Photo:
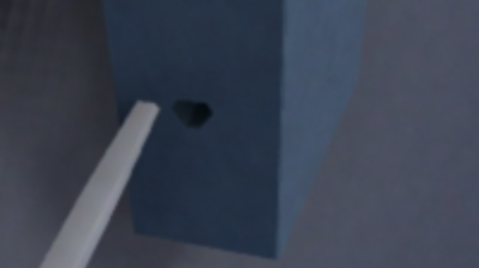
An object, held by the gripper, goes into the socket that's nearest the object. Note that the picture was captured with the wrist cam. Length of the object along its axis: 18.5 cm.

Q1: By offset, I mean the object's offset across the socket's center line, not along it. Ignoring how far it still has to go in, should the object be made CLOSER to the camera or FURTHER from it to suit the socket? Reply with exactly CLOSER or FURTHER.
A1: FURTHER

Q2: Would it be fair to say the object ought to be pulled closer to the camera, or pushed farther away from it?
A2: pushed

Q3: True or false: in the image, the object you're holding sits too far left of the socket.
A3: True

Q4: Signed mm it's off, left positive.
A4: 5.8 mm

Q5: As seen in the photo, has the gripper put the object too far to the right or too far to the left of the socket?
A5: It has put it too far to the left.
